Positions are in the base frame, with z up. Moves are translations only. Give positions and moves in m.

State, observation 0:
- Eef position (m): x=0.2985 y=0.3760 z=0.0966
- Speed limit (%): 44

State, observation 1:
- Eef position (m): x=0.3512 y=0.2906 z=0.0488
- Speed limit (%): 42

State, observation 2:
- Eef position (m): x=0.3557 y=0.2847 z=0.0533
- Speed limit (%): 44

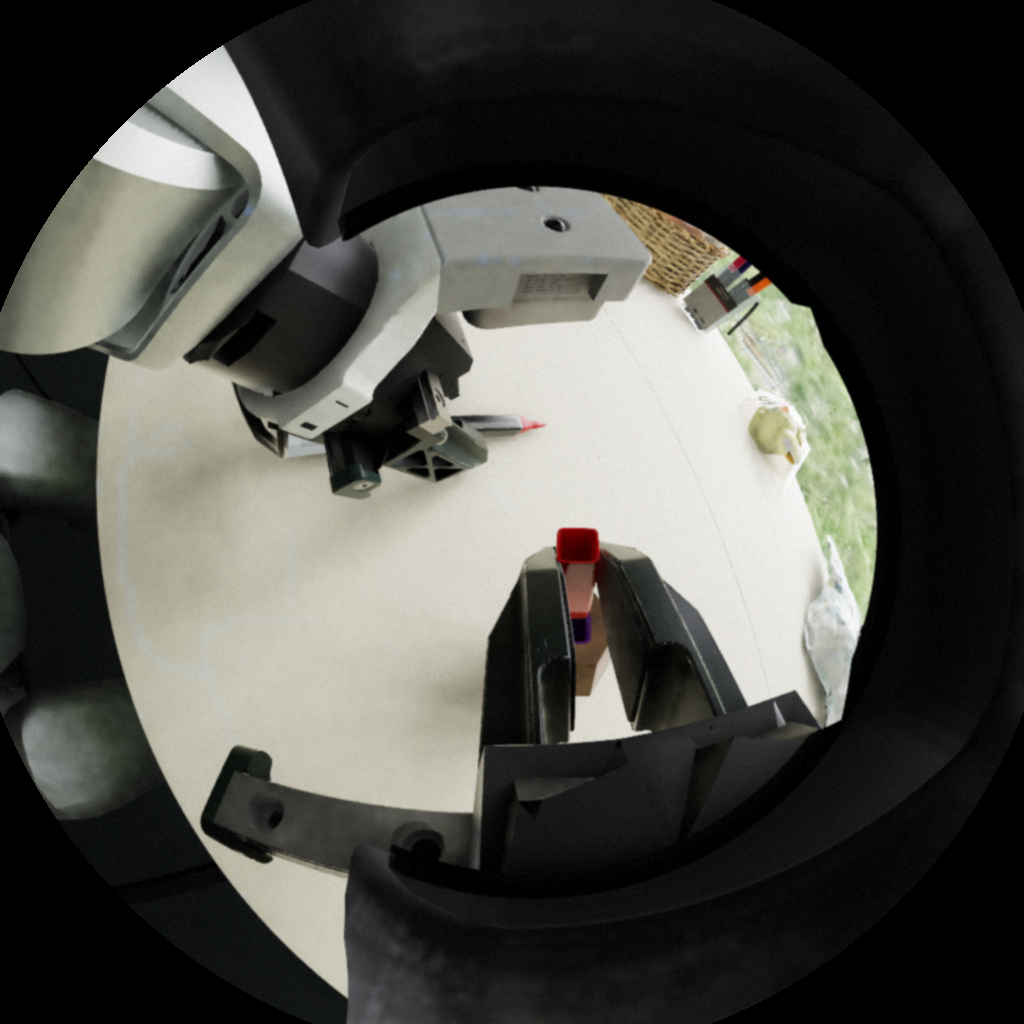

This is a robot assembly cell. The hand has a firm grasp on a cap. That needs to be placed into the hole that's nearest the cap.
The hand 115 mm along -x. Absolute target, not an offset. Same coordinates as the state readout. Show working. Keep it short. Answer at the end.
Now at x=0.3557 y=0.2847 z=0.0533
Move by x=-0.1150 y=0.0000 z=0.0000
x: 0.3557 - 0.1150 = 0.2407
y: 0.2847 + 0.0000 = 0.2847
z: 0.0533 + 0.0000 = 0.0533
=> x=0.2407 y=0.2847 z=0.0533
